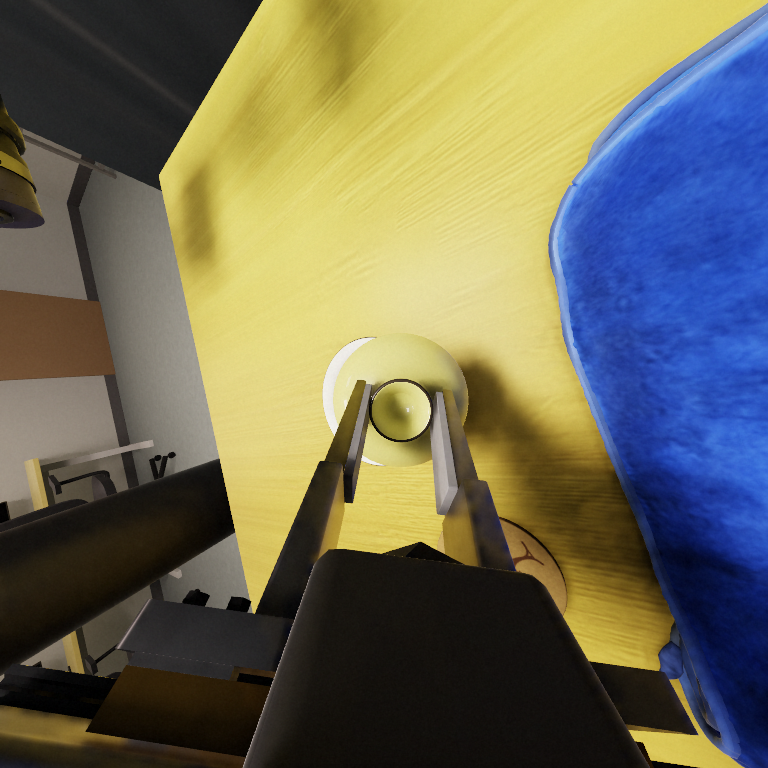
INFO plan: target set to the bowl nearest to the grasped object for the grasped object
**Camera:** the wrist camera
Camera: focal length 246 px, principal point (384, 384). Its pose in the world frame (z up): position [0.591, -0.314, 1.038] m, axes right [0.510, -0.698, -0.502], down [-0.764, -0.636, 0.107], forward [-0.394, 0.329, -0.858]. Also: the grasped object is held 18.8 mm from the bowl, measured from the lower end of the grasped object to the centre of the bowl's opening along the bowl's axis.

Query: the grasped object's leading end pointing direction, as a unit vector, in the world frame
[-0.32, 0.34, -0.89]

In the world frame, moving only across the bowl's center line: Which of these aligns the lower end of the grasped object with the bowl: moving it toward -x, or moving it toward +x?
-x

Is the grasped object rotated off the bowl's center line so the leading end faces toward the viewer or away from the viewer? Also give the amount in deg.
away, 26.8 degrees

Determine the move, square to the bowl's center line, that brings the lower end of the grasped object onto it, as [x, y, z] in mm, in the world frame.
[-24.9, 21.1, 0.0]

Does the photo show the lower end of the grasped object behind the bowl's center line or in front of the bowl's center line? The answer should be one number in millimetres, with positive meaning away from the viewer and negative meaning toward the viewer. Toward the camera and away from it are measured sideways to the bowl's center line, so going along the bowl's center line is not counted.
-32.3

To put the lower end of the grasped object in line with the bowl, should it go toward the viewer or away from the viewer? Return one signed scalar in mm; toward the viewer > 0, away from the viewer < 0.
-32.3

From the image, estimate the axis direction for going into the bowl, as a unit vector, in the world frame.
[0.00, 0.00, -1.00]
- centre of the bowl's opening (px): (370, 402)
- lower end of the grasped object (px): (399, 401)
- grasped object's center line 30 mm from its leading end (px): (400, 410)
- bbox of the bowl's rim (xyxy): [325, 340, 429, 462]
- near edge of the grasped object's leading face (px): (462, 375)
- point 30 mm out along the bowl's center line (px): (343, 411)
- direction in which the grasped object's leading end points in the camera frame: [0.05, -0.07, 1.00]
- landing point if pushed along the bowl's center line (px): (413, 396)
